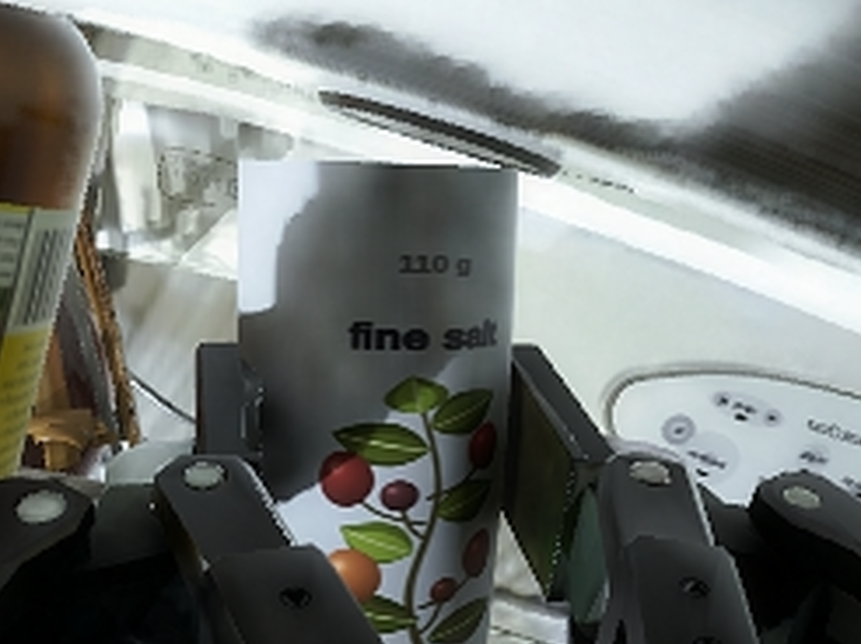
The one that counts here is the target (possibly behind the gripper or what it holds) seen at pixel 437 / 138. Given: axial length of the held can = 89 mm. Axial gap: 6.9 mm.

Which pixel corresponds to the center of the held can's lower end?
(378, 162)
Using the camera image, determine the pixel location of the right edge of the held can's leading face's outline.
(518, 167)
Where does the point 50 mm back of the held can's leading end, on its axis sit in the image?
(368, 497)
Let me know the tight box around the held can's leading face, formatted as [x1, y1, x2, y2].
[237, 159, 519, 168]
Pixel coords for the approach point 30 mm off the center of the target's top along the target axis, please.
(382, 317)
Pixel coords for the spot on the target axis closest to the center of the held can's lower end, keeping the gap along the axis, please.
(425, 179)
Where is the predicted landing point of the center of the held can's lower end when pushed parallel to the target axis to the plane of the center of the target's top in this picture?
(391, 116)
